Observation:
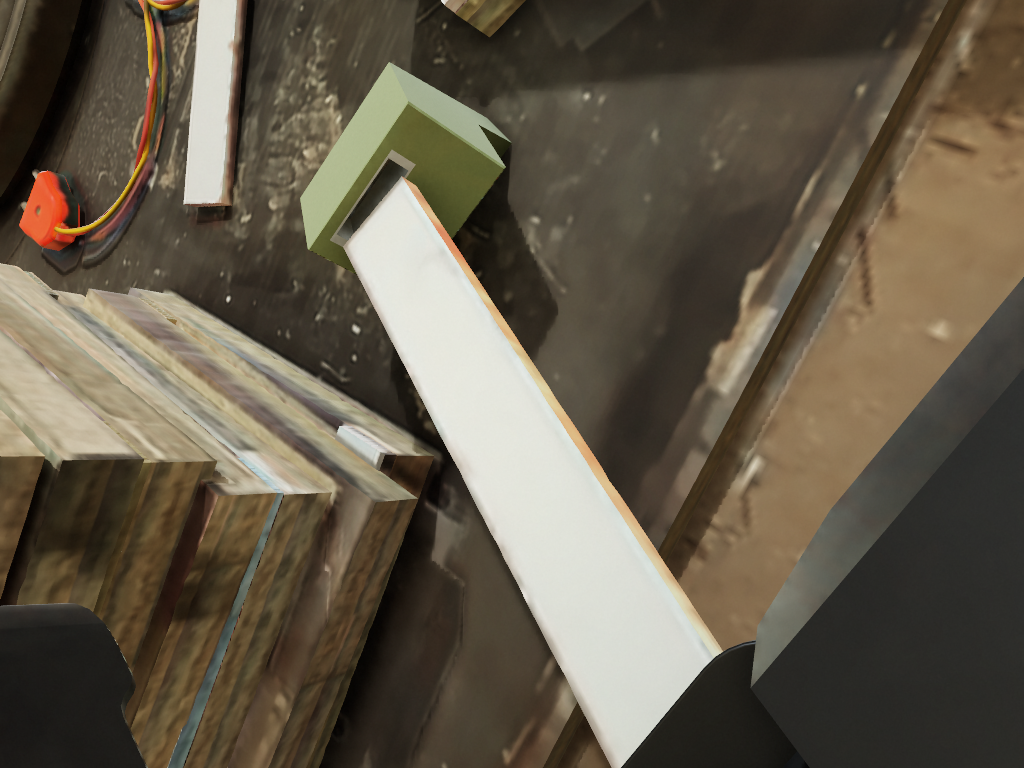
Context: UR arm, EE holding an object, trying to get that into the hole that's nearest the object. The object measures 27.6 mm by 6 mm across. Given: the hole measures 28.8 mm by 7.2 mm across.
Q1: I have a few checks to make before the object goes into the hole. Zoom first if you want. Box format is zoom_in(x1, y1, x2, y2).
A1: zoom_in(230, 50, 610, 430)
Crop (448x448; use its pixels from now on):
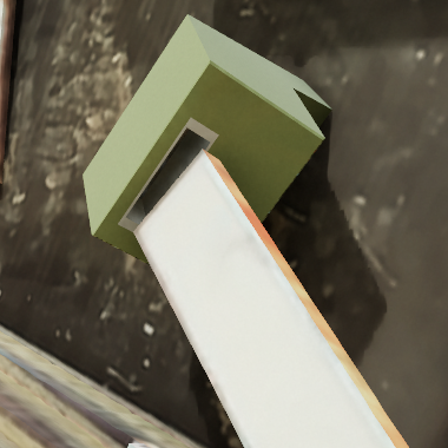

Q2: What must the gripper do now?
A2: Tilt the object's back end 8° left and 11° to the near side, pivoting on its leading end. Twist it 5° counterclockwise, as seen from its back end. Shift the object 1 mm left. Then slide it straight in.
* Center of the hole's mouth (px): [167, 180]
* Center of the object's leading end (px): [175, 196]
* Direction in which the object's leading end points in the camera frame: [-0.42, -0.68, 0.61]
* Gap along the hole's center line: 10 mm
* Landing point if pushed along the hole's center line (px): [170, 179]
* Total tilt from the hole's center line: 14°
